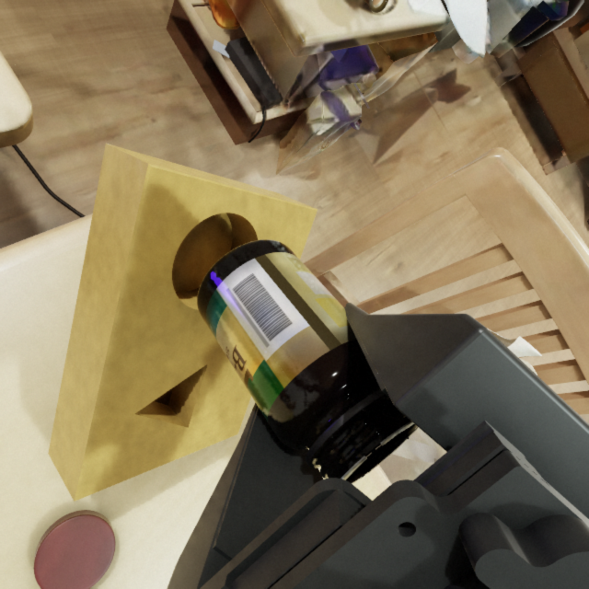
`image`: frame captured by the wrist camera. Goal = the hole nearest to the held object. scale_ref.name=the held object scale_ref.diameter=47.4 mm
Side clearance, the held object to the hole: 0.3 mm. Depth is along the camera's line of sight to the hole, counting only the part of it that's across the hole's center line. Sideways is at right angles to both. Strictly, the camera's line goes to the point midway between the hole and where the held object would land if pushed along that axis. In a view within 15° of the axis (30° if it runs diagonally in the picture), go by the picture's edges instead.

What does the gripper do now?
Swing the held object's back end 16° toward the top of the picture, pivoting on its leading end. Then slide it straight in.
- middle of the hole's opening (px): [219, 263]
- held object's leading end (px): [245, 281]
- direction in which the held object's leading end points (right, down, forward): [-0.55, -0.65, 0.52]
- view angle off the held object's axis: 53°
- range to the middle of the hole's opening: 18.1 cm
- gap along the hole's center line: 18.8 mm
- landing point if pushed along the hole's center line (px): [219, 264]
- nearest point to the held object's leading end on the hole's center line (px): [245, 280]
